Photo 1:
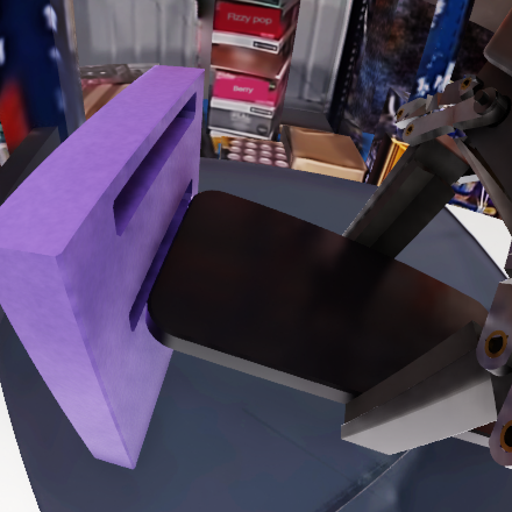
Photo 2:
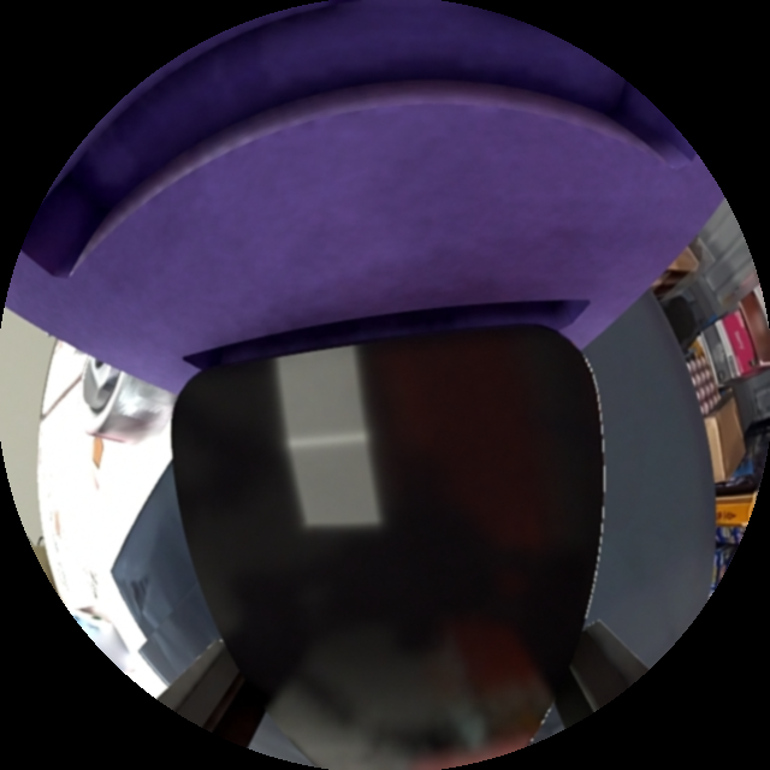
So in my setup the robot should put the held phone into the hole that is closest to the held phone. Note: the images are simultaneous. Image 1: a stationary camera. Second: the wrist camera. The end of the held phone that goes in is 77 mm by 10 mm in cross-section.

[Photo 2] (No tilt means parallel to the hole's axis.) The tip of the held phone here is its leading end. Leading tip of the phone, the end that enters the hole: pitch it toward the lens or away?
Away
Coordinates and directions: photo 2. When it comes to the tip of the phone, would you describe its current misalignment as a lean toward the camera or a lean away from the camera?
Toward
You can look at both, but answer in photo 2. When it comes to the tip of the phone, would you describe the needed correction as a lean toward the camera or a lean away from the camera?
Away
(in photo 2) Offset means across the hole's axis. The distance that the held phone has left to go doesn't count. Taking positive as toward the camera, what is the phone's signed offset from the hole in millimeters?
+1.0 mm
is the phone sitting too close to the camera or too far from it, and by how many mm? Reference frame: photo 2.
too close to the camera, 1.0 mm
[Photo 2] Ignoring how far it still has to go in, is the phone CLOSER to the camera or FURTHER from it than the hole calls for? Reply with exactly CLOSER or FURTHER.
CLOSER
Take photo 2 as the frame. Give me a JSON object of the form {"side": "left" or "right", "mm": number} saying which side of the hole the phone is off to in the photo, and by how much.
{"side": "left", "mm": 3.2}
